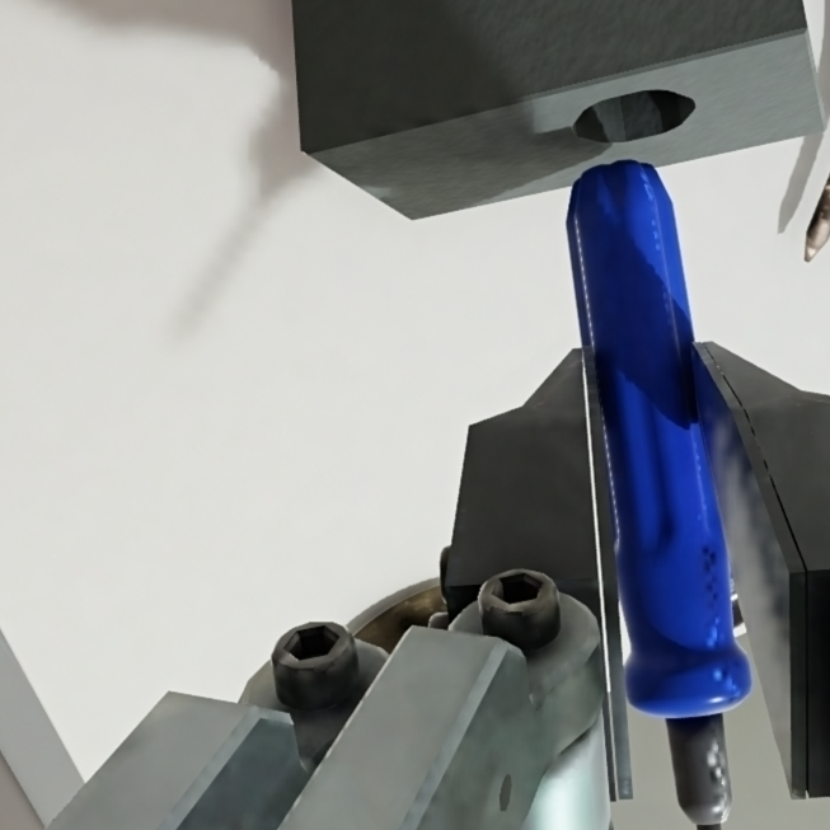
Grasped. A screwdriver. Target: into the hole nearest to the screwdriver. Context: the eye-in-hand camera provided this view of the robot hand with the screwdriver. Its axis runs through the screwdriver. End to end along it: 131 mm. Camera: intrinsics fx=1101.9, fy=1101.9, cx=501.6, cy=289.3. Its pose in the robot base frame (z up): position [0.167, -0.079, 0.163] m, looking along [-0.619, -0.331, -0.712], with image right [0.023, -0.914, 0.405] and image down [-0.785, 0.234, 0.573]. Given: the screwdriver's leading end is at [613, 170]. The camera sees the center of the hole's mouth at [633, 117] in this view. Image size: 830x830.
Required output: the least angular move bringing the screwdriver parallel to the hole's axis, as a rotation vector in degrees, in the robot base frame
[-1, 1, -1]
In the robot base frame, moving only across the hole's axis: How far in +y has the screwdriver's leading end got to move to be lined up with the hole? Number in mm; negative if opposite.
-2.1
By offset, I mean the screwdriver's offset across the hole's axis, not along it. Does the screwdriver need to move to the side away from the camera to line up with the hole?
No
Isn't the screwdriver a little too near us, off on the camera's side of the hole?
No
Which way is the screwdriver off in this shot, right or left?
It's off to the left.
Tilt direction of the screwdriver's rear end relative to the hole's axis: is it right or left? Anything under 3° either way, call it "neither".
neither
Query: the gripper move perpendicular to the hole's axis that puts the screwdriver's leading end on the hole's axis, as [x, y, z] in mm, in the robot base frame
[2.8, -2.1, 2.7]
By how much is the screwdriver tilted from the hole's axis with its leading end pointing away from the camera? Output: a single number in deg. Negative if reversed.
-1
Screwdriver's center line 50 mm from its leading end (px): [670, 559]
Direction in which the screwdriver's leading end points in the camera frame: [-0.11, -0.97, 0.23]
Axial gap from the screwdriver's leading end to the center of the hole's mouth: 5.7 mm
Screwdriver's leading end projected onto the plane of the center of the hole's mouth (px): [607, 129]
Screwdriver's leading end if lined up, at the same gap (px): [639, 158]
